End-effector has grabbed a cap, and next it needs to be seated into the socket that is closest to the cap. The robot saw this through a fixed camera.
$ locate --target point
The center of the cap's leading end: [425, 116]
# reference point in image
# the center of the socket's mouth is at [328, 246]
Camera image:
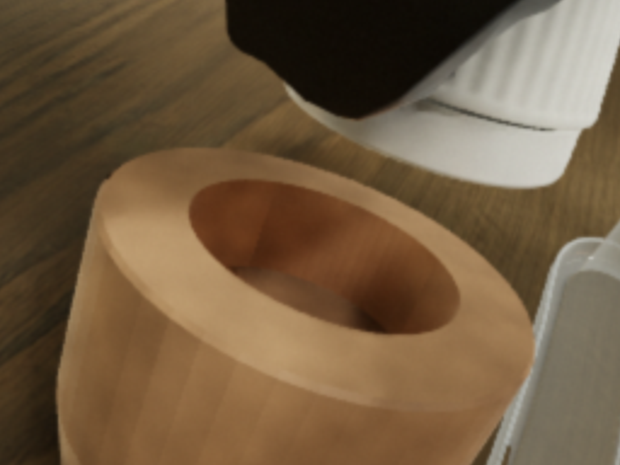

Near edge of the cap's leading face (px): [412, 169]
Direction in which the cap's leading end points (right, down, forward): [-0.19, 0.85, 0.48]
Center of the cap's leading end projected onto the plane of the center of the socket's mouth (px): [362, 268]
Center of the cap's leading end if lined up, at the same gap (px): [386, 97]
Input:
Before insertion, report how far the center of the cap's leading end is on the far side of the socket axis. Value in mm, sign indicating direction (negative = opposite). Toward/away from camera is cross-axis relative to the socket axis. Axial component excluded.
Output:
-1.9
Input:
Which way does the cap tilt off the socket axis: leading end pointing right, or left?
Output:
Right
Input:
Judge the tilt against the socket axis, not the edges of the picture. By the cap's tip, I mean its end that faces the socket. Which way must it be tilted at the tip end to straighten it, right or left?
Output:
left
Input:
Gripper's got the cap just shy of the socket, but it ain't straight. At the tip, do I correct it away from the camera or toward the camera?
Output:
Toward
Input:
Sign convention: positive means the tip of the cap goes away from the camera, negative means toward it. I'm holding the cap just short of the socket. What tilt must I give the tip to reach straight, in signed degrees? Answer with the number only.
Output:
-7
